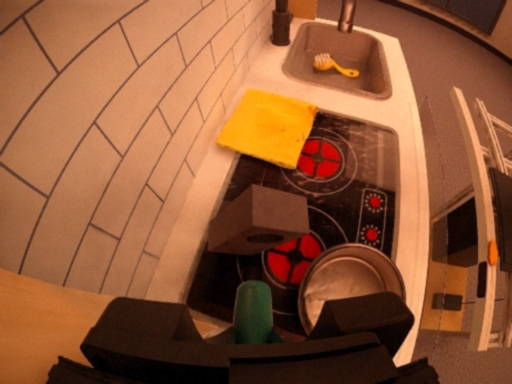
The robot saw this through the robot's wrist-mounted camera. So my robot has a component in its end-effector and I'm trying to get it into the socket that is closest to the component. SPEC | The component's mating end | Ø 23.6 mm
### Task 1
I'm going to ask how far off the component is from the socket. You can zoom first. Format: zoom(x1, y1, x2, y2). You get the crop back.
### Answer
zoom(170, 210, 320, 360)
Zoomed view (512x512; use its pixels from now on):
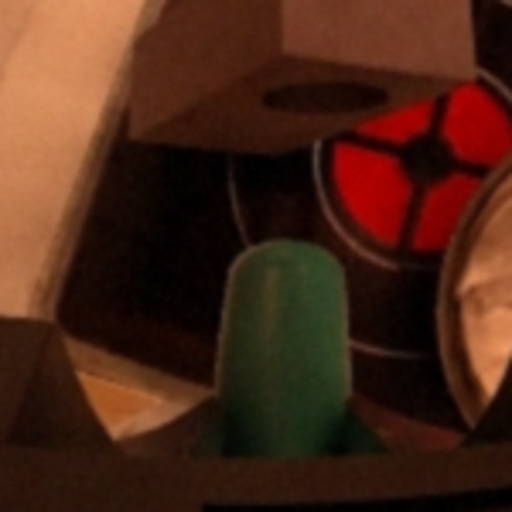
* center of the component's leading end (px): (286, 242)
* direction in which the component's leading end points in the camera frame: [0.00, -0.83, 0.55]
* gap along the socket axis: 28.3 mm
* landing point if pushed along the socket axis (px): (285, 106)
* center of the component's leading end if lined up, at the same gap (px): (328, 240)
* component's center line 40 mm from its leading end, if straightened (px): (288, 439)

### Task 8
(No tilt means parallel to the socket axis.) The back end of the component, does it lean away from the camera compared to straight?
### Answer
No

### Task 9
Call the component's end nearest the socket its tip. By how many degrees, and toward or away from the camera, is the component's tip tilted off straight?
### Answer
8 degrees, away from the camera.

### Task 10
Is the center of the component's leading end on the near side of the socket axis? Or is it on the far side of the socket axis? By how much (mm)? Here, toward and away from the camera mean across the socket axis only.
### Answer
Hard to tell from this view: somewhere between 3.0 mm to the far side and 15.0 mm to the far side. I'd look again from closer, or from another side.
